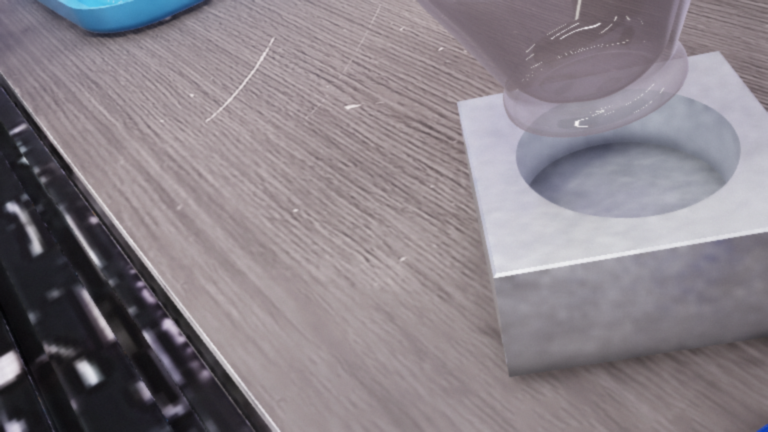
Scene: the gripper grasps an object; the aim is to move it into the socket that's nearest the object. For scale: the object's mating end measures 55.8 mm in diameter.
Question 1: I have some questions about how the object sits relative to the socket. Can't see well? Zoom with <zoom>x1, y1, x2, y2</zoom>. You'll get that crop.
<zoom>348, 0, 768, 420</zoom>
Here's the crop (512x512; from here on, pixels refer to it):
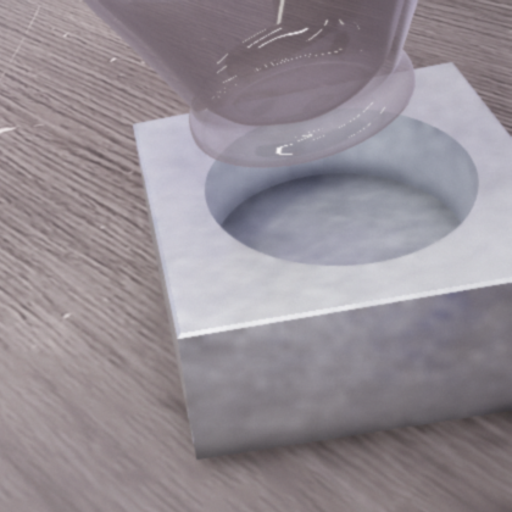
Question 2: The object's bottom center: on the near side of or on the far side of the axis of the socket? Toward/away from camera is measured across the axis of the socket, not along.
Far side
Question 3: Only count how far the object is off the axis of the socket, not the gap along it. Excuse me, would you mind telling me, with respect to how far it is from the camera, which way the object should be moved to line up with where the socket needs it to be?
Nearer the camera
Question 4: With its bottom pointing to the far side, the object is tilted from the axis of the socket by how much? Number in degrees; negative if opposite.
-3
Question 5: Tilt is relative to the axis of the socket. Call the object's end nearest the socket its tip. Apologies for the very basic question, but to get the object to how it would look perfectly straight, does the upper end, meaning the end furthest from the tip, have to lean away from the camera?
No
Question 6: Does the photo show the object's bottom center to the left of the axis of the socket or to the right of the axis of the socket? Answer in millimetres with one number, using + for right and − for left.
-7.9
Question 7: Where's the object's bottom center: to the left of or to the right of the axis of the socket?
Left
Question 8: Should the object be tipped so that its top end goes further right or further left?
right
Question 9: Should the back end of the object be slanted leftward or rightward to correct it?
It should be slanted rightward.
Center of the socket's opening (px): [336, 179]
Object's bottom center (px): [299, 108]
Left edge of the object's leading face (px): [193, 130]
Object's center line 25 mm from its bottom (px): [276, 7]
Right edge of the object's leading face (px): [415, 83]
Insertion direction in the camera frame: [0.20, 0.75, 0.63]
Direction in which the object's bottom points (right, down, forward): [0.35, 0.77, 0.54]
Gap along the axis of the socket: 19.0 mm
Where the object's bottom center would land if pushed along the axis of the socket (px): [301, 175]
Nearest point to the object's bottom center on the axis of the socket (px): [335, 111]
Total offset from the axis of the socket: 8.2 mm
